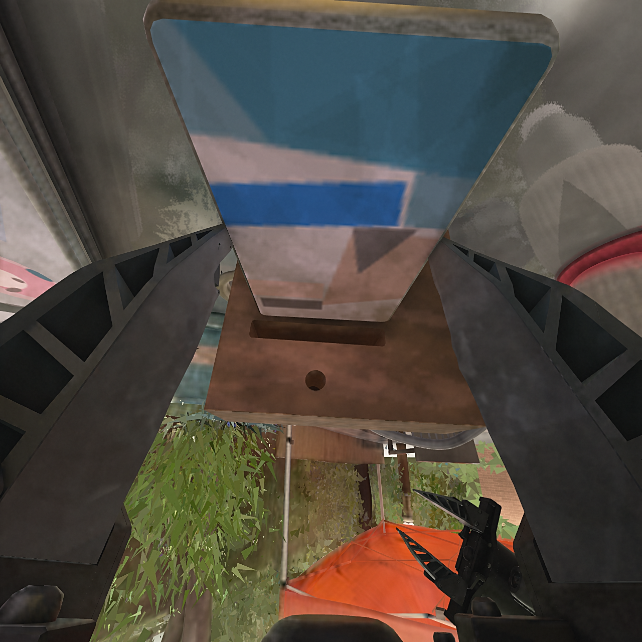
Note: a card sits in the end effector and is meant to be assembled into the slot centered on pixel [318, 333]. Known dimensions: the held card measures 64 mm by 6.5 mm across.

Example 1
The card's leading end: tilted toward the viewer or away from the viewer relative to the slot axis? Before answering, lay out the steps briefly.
If it were straight, the card would be seen about 28° from end-on
It's seen about 25° from end-on
Its tail end leans 28 - 25 = 3° toward the viewer, so its leading end points away from the viewer
Answer: away
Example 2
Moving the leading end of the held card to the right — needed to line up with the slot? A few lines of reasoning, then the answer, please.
Leading end at (324, 313), slot at (318, 333)
Gap along the axis ≈ 3.6 mm
Pushed straight in, it lands at (323, 317)
Its miss has a component of 3.2 px to the right
Scale that way ≈ 1.99 px/mm
Offset = 3.2 / 1.99 = 1.6 mm
Answer: no
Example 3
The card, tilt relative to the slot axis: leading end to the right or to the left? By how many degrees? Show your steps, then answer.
Leading end at (324, 313)
50 mm back along its center line: (330, 251)
If it were straight, that would be at (335, 245)
The difference has a component of 3.7 px to the left
At about 2.96 px/mm, that's 3.7 / 2.96 = 1.2 mm
Its tail end leans asin(1.2 / 50) = 1° that way, so its leading end points to the right
Answer: right, 1°
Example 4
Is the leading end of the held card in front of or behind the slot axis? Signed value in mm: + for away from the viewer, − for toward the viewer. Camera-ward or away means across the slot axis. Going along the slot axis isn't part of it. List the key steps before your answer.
Leading end at (324, 313), slot at (318, 333)
Gap along the axis ≈ 3.6 mm
Pushed straight in, it lands at (323, 317)
Its miss has a component of 16.8 px away from the viewer
Scale that way ≈ 1.8 px/mm
Offset = 16.8 / 1.8 = 9.3 mm
Answer: 9.3
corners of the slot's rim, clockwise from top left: (251, 319), (384, 329), (385, 346), (248, 337)
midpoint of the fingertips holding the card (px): (332, 234)
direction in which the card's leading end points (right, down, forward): [-0.03, 0.39, 0.92]
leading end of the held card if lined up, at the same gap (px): (318, 330)
